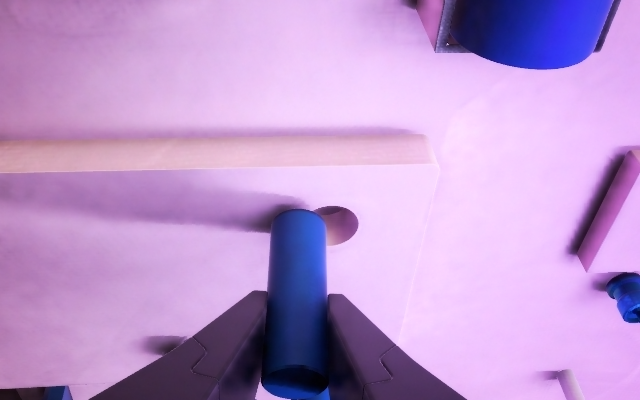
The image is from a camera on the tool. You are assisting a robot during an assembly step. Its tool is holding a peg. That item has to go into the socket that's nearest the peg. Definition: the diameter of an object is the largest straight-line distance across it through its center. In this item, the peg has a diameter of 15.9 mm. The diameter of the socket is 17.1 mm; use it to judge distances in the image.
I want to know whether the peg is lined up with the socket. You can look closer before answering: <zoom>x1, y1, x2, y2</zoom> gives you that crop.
<zoom>210, 90, 520, 400</zoom>
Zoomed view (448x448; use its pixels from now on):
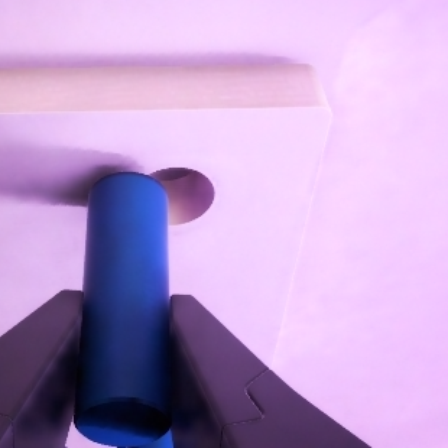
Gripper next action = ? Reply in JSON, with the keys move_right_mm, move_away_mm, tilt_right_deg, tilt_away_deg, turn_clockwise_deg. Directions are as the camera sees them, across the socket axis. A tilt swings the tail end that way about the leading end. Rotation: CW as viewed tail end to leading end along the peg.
{"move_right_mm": 9.1, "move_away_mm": 5.4, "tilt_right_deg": 5, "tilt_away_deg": -1, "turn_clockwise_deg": 0}
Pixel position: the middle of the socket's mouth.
x=172, y=197
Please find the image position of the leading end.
x=128, y=197
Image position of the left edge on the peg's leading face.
x=88, y=199
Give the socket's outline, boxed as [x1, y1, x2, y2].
[131, 168, 213, 225]
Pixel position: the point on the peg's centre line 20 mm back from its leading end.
x=126, y=277
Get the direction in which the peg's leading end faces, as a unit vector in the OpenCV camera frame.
[-0.01, -0.71, 0.71]
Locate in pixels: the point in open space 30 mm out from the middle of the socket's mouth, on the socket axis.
x=189, y=315
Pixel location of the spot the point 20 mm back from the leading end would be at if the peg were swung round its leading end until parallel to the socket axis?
x=135, y=275
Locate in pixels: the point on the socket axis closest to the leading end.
x=174, y=210
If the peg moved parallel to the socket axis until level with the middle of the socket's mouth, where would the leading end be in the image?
x=127, y=184
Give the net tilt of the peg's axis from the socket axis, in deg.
5
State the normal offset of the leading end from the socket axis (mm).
10.5
